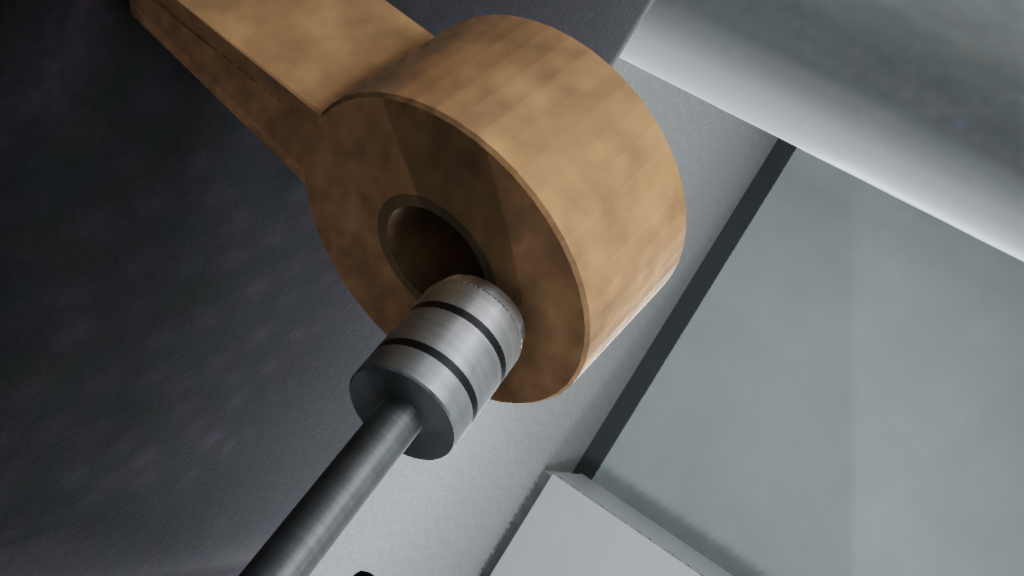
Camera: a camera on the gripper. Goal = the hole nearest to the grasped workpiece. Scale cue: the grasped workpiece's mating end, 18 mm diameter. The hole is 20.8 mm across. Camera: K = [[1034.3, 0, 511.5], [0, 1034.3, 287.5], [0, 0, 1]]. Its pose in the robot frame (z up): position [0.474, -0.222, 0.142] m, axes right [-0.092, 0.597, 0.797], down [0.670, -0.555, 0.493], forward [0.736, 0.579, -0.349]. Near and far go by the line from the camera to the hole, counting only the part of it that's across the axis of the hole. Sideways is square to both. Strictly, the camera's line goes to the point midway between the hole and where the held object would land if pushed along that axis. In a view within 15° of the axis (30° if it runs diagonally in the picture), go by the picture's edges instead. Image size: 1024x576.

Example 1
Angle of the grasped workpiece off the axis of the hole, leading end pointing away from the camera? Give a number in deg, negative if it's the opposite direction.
7.8
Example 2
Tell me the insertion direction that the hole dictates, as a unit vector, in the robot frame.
[0.00, 1.00, 0.00]
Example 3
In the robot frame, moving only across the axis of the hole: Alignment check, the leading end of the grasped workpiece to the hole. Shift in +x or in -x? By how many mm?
-x, 2.3 mm
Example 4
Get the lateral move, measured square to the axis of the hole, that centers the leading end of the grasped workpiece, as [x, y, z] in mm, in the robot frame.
[-2.3, 0.0, -11.5]
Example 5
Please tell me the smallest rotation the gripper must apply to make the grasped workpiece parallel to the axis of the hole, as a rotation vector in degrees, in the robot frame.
[9, 0, 4]
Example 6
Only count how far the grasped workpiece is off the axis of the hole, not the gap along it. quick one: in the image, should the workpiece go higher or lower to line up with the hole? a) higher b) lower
a
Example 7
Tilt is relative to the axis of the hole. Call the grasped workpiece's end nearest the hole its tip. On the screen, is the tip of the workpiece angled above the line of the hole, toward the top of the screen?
Yes
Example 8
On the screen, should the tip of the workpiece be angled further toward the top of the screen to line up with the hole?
No
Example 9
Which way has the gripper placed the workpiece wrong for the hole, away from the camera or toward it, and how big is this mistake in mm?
Toward the camera, 3.4 mm.
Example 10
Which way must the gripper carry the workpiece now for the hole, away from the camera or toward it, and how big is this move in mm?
Away from the camera, 3.4 mm.
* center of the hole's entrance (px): (435, 261)
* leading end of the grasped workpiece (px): (480, 314)
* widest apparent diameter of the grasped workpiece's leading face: 106 px
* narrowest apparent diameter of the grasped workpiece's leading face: 68 px
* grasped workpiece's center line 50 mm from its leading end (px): (293, 552)
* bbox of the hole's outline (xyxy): [387, 206, 485, 313]
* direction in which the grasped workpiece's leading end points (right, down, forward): [0.45, -0.58, 0.68]
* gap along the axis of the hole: 2.6 mm
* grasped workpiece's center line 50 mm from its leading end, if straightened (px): (245, 532)
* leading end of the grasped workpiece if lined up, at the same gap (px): (424, 269)
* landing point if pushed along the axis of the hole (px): (490, 305)
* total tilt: 10.2°
